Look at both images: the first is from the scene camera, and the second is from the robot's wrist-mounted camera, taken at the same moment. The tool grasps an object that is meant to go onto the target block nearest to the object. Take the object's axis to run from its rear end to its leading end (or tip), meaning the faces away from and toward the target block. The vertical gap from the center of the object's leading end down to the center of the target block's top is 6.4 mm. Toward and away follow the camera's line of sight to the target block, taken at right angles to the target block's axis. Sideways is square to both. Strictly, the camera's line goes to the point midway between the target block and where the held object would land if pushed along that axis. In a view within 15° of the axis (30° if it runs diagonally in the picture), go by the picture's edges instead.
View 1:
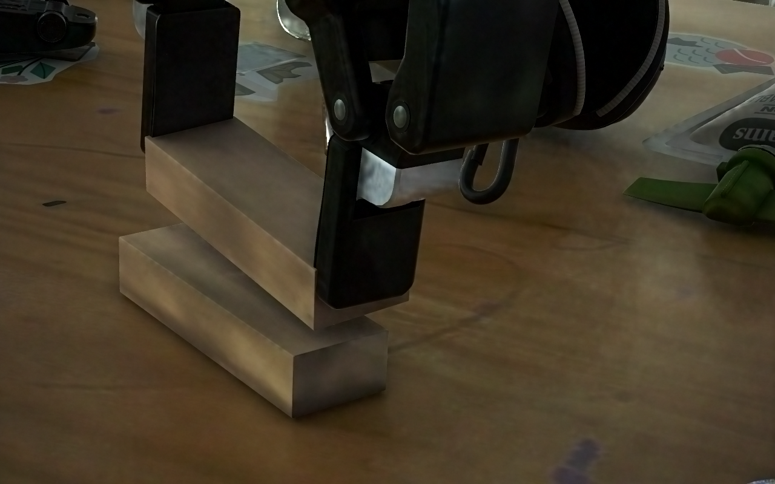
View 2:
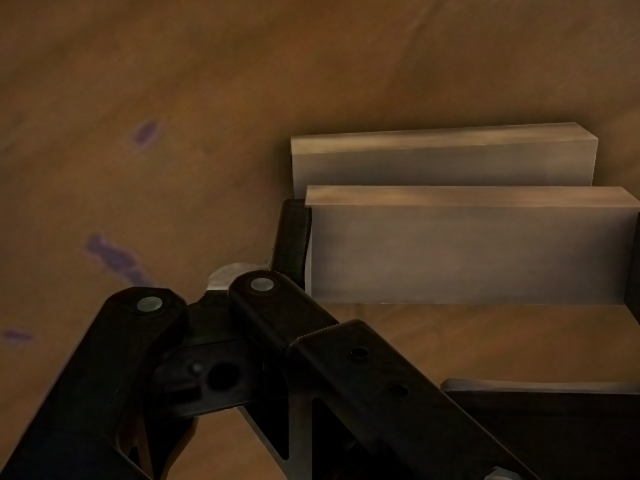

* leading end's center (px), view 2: (459, 233)
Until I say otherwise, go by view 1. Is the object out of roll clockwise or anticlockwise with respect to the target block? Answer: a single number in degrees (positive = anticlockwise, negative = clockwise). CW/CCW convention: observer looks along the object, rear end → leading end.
-2
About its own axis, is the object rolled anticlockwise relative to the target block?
no
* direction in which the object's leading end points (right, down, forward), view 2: [0.02, -0.38, 0.93]
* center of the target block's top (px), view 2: (444, 193)
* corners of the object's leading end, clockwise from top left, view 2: (306, 185), (621, 186), (605, 278), (307, 276)
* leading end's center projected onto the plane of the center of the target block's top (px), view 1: (270, 269)
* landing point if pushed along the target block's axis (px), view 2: (453, 222)
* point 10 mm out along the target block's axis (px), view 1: (247, 239)
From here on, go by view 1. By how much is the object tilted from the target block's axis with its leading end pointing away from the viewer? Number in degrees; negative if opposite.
6
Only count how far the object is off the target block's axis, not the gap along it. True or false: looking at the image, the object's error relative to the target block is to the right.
True
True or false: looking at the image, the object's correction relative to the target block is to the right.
False
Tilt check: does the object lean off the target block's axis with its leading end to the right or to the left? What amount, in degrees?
right, 1°
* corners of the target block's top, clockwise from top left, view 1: (116, 236), (207, 216), (391, 330), (293, 357)
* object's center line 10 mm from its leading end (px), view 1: (271, 204)
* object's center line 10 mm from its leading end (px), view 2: (466, 248)
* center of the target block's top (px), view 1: (246, 280)
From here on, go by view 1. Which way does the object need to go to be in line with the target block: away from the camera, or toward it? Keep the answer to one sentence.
It needs to go toward the camera.
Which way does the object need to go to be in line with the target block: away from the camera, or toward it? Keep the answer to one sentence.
It needs to go toward the camera.
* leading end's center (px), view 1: (270, 243)
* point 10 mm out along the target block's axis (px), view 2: (453, 208)
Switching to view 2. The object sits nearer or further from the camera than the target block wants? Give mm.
Further, 9 mm.
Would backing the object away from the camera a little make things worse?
Yes
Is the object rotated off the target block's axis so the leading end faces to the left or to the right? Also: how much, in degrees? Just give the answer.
right, 2°
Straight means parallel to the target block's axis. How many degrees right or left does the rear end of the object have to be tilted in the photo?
2° right.
